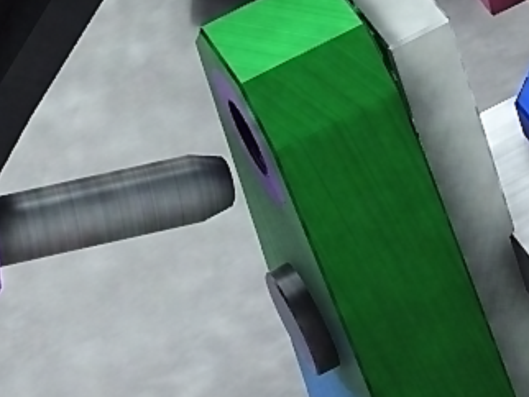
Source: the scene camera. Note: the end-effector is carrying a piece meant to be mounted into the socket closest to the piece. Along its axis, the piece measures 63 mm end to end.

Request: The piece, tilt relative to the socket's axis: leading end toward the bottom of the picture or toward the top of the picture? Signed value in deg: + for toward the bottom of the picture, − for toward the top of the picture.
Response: 15
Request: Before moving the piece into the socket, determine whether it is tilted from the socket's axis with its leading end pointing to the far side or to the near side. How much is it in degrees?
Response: 6 deg to the far side
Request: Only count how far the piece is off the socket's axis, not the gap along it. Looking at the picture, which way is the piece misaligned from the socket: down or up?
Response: Down
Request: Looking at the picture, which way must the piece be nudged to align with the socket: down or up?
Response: Up
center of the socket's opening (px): (248,137)
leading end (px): (228,180)
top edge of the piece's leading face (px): (221,153)
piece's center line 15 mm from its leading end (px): (103,208)
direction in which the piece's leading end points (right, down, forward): [0.97, -0.21, 0.14]
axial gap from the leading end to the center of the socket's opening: 0.43 cm
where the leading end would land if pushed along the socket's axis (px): (261,163)
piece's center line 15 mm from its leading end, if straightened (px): (113,240)
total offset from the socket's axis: 0.36 cm
